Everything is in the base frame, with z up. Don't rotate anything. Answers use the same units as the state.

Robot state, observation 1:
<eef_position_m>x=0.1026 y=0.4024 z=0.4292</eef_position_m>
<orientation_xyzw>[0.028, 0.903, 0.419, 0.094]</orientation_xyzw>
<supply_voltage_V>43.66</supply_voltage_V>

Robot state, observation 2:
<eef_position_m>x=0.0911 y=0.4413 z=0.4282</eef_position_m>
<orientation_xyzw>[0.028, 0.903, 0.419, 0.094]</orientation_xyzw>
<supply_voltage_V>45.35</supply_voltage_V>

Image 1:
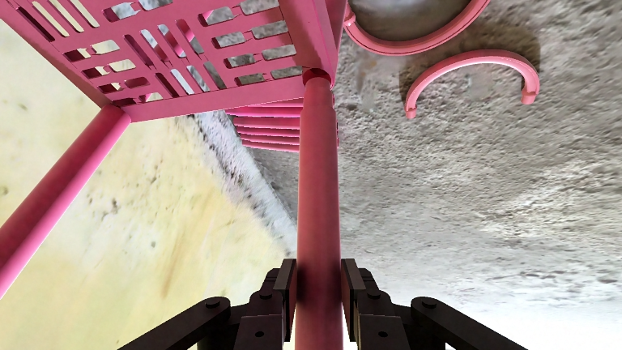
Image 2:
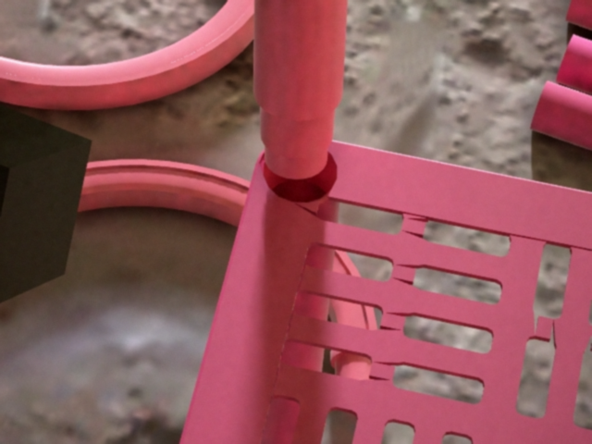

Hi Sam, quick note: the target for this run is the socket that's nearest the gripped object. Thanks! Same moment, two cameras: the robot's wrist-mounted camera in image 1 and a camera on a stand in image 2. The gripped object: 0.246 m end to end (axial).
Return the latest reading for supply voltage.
45.35 V
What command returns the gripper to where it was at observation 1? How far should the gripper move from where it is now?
x=0.0115 y=-0.0389 z=0.0010
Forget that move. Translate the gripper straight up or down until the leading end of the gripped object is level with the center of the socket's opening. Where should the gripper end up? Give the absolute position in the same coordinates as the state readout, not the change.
x=0.0911 y=0.4413 z=0.4227
